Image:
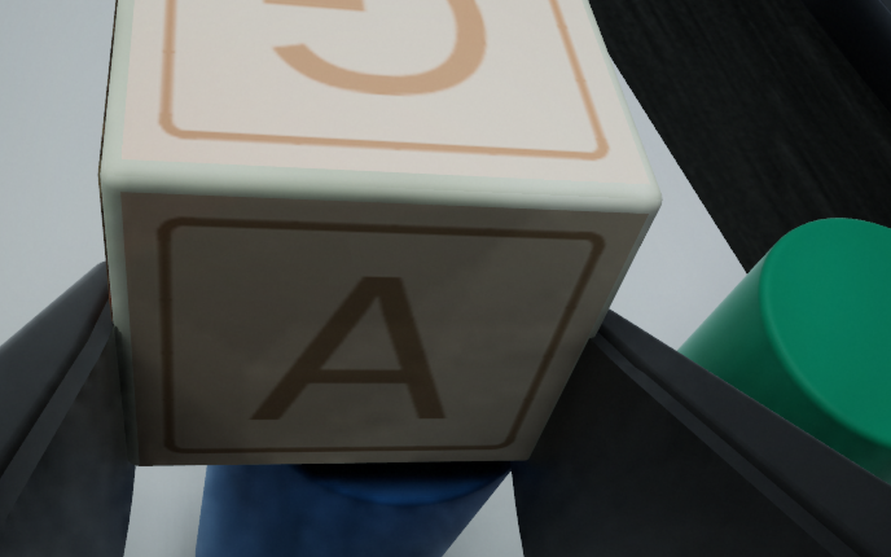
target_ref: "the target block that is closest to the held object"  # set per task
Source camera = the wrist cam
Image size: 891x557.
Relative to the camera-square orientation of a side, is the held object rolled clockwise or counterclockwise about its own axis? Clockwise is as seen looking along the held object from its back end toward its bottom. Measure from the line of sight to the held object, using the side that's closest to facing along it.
counterclockwise
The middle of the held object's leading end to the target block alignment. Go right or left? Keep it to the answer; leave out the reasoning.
right
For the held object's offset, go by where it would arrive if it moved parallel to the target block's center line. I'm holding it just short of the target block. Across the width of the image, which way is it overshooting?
To the left.
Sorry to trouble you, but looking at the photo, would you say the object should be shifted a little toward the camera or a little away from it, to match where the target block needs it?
away
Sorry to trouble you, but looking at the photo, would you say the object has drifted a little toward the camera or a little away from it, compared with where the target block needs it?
toward
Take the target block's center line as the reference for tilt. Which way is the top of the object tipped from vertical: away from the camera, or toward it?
away
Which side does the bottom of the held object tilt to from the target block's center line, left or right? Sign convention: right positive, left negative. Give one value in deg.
3
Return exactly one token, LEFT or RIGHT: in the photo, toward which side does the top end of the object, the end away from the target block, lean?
LEFT
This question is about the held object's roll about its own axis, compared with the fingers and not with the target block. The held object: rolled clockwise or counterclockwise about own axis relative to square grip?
counterclockwise
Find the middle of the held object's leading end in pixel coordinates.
(325, 316)
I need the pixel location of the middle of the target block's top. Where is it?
(395, 339)
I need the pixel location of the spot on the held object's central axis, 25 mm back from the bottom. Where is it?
(376, 73)
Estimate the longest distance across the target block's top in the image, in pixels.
339 px
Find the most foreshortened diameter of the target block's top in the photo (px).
291 px
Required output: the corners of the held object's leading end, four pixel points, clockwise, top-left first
(139, 184), (475, 198), (536, 466), (122, 475)
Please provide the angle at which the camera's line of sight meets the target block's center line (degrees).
31°
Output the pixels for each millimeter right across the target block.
11.8
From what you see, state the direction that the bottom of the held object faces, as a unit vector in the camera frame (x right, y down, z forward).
[-0.18, 0.64, 0.75]
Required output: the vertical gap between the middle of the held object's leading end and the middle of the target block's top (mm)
3.6 mm
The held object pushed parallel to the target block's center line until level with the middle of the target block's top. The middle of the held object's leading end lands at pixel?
(319, 337)
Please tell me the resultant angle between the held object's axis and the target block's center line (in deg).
7°
